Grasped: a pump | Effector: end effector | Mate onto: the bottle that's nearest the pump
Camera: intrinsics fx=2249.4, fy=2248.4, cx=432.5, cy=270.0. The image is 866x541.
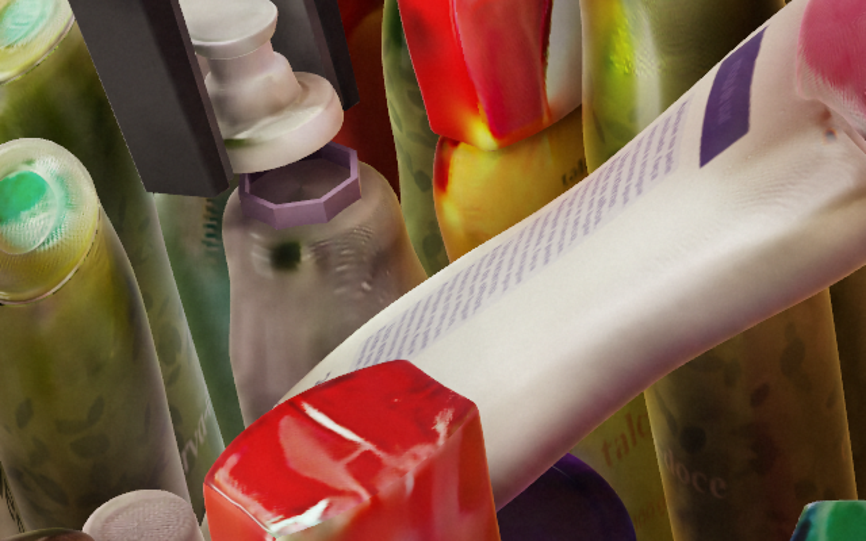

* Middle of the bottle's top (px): (297, 172)
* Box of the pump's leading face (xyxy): [199, 100, 344, 176]
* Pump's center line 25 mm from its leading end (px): (236, 28)
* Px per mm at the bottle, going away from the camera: 2.6
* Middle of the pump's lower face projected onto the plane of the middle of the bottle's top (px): (277, 164)
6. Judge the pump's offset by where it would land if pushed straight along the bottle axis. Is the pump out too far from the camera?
Yes
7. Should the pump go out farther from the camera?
No
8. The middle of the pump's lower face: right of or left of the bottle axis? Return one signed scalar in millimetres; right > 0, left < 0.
-4
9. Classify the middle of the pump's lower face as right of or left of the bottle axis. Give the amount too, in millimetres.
Left, 4 mm
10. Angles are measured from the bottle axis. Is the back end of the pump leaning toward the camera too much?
No
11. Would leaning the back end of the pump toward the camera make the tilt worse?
No
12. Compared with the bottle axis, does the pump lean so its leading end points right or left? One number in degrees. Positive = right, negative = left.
5.6
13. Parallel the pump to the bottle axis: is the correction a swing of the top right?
Yes
